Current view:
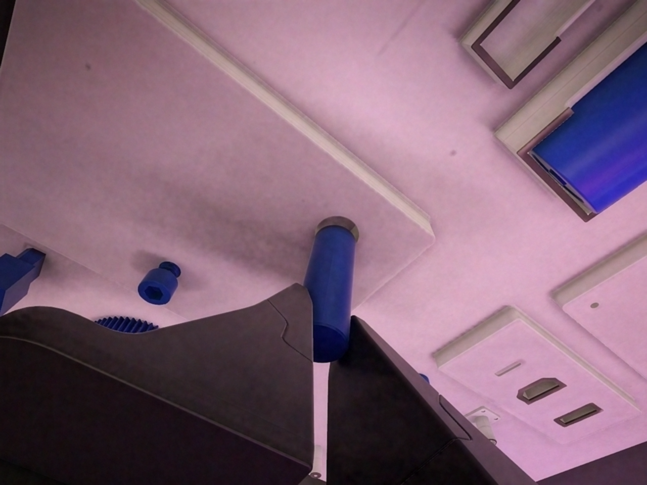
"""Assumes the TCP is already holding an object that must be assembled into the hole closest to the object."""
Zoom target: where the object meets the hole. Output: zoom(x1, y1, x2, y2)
zoom(250, 170, 460, 380)
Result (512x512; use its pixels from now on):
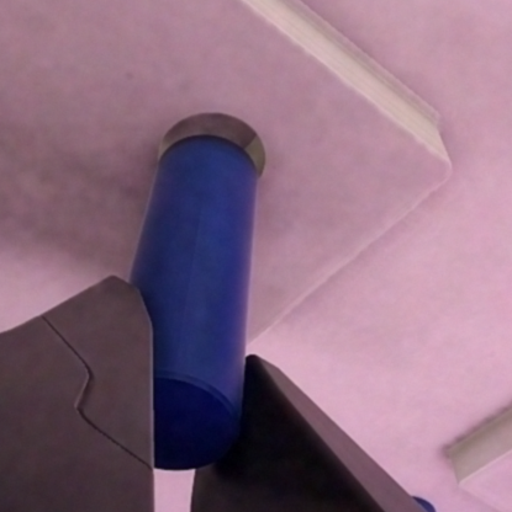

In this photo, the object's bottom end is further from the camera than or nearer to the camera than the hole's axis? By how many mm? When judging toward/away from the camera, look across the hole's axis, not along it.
Further, 2 mm

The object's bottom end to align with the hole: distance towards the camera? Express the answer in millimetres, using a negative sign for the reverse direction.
+2

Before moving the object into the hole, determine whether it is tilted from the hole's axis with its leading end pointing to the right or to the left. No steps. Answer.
Right

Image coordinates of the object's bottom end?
(207, 176)

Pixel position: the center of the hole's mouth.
(211, 159)

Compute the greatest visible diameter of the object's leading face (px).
102 px

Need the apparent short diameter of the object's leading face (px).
84 px

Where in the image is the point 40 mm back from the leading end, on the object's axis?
(177, 362)

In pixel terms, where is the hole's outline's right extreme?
(264, 161)

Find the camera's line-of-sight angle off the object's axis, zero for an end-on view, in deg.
34 deg

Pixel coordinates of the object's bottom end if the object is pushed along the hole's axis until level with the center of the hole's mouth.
(207, 169)
